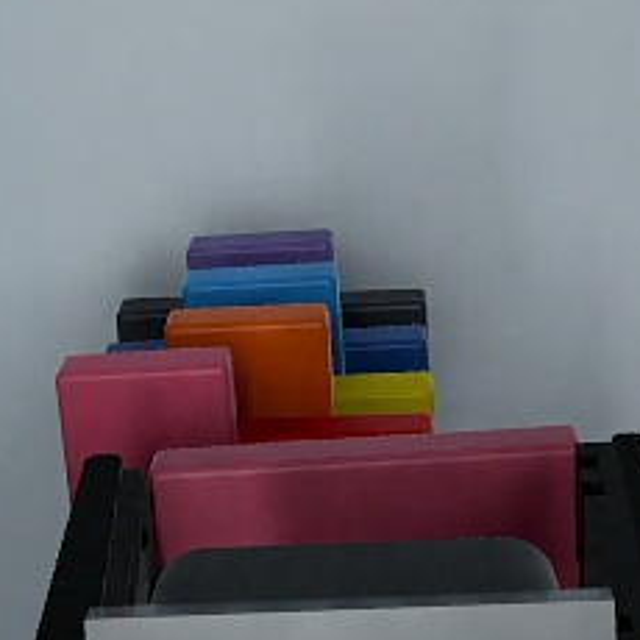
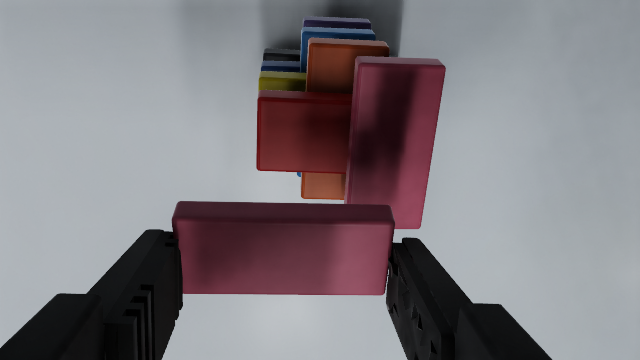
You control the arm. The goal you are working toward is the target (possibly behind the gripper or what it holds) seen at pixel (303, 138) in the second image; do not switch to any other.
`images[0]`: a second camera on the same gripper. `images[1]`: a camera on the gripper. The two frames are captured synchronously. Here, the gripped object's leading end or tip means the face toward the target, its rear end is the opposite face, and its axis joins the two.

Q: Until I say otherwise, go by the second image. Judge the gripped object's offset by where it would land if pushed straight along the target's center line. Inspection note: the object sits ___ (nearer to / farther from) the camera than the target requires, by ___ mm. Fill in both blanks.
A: Farther from, 11.2 mm

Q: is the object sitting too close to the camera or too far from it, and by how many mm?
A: too far from the camera, 11.2 mm

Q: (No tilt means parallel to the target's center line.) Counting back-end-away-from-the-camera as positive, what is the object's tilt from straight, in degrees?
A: 3.6 degrees

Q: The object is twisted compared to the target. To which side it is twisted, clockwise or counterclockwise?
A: Counterclockwise

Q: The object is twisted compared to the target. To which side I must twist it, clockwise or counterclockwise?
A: Clockwise

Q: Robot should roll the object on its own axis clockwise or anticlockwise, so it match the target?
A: clockwise

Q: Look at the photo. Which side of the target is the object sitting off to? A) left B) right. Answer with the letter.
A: A
